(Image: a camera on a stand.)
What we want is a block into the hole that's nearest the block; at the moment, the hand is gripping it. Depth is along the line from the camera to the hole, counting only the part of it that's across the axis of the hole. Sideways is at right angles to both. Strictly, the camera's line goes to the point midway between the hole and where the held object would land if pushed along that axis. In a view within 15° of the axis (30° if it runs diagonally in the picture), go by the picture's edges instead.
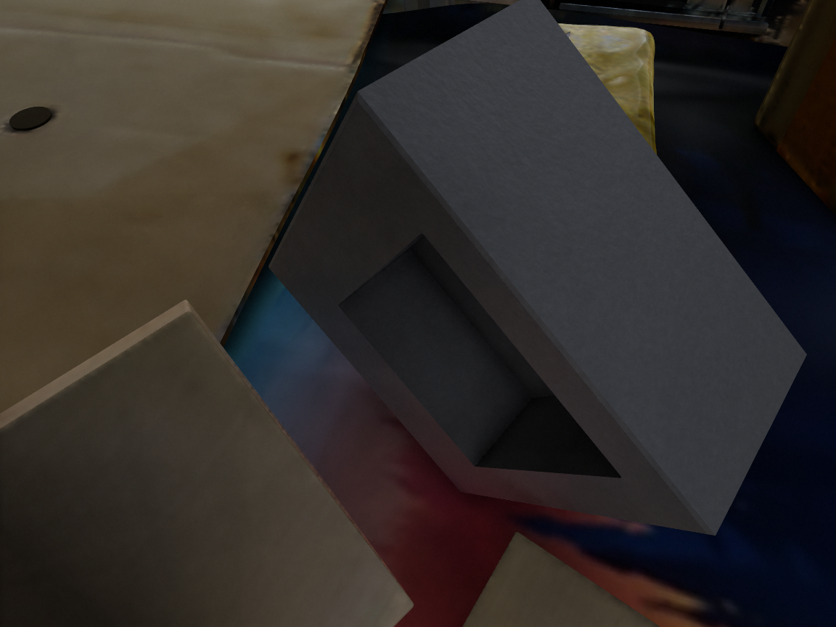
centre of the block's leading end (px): (280, 425)
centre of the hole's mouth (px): (454, 376)
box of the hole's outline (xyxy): [337, 232, 622, 478]
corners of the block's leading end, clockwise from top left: (186, 298), (328, 485), (416, 606), (189, 309)
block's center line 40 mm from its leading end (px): (74, 582)
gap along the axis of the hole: 35.1 mm
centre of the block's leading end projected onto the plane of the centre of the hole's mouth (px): (405, 314)
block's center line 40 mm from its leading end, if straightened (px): (78, 605)
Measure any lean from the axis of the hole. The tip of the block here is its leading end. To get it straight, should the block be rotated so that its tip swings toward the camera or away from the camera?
Away from the camera
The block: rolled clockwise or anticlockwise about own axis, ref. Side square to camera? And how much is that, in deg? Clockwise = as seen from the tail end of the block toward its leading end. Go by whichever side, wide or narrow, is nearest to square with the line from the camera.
clockwise, 16.1°
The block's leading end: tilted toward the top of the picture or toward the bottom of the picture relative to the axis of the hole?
down
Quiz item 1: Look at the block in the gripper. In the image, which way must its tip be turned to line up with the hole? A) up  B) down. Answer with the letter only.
A
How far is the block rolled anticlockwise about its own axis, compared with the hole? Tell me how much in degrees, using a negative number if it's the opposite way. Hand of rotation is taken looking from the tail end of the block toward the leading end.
-11.6
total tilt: 9.1°
